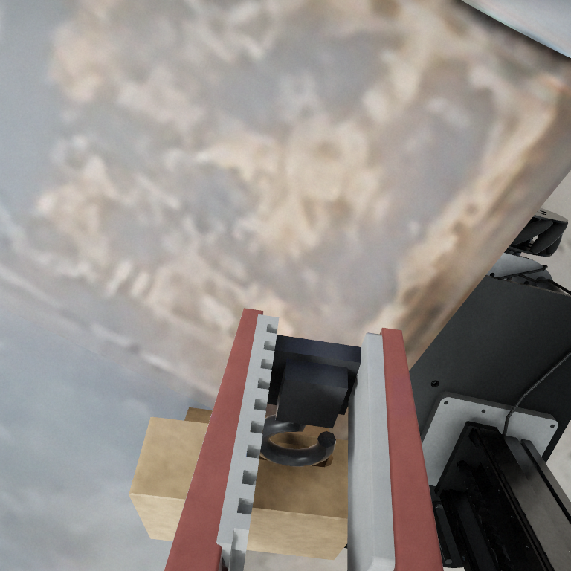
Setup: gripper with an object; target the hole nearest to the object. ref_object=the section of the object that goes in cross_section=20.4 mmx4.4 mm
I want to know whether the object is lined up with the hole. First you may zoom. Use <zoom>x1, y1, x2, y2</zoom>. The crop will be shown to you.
<zoom>140, 320, 370, 550</zoom>
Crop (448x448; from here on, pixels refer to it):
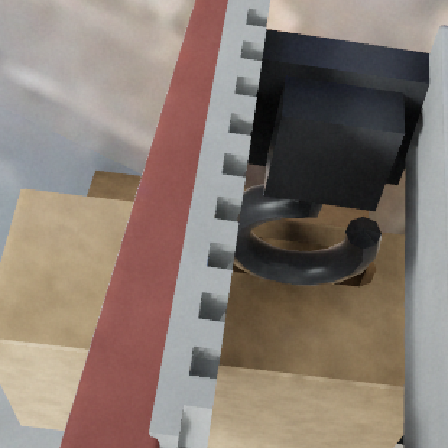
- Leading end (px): (286, 276)
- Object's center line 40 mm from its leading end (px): (342, 83)
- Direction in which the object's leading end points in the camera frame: [-0.14, 0.73, 0.67]
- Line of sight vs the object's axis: 29°
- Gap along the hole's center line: 0.23 cm
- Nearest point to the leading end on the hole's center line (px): (300, 254)
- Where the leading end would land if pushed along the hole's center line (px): (284, 282)
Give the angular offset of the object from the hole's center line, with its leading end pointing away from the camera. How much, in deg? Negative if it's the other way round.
-8
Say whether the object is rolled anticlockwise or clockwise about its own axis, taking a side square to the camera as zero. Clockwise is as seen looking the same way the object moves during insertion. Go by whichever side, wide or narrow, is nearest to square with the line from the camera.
Anticlockwise
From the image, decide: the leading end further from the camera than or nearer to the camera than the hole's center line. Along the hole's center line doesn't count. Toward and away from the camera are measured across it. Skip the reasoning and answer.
Nearer
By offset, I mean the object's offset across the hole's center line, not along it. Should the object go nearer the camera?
No
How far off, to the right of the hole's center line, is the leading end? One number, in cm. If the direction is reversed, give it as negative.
-0.10
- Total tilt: 8°
